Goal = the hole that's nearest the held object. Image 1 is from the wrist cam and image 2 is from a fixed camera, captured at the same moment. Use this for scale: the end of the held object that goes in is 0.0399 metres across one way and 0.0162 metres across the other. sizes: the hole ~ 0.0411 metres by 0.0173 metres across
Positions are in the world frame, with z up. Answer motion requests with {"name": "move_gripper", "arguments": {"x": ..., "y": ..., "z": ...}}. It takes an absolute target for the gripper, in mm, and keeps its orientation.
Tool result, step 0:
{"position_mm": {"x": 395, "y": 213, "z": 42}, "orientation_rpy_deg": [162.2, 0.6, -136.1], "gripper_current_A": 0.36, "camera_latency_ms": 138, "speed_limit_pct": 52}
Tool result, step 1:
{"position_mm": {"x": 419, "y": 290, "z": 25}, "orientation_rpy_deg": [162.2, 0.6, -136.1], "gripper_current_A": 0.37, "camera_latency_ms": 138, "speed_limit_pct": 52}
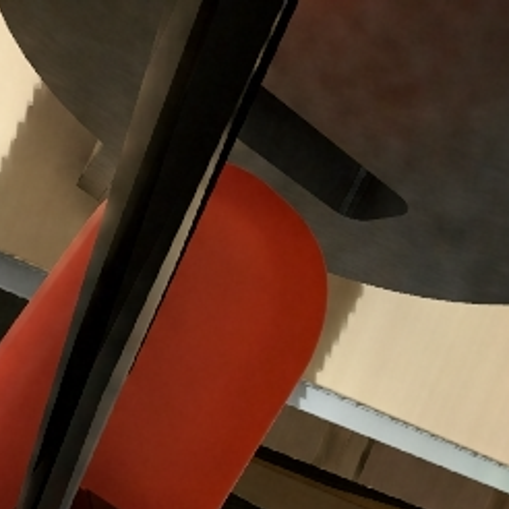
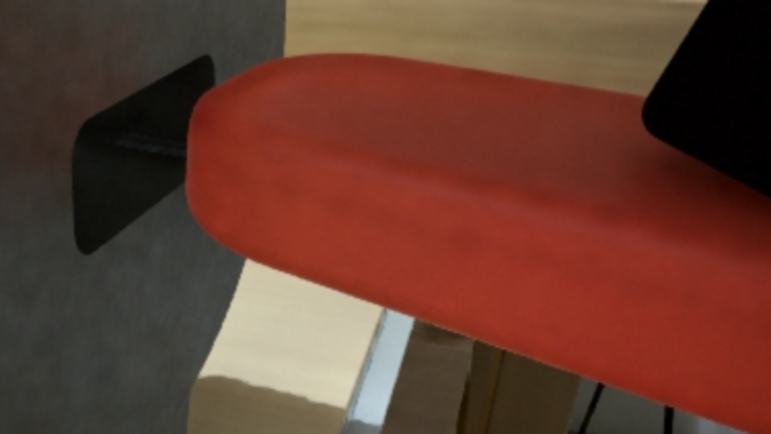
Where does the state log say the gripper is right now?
{"x": 419, "y": 290, "z": 25}
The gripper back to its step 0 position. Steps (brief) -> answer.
Now at {"x": 419, "y": 290, "z": 25}
Move by {"x": -24, "y": -77, "z": 17}
x: 419 - 24 = 395
y: 290 - 77 = 213
z: 25 + 17 = 42
So: {"name": "move_gripper", "arguments": {"x": 395, "y": 213, "z": 42}}
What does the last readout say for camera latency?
138 ms
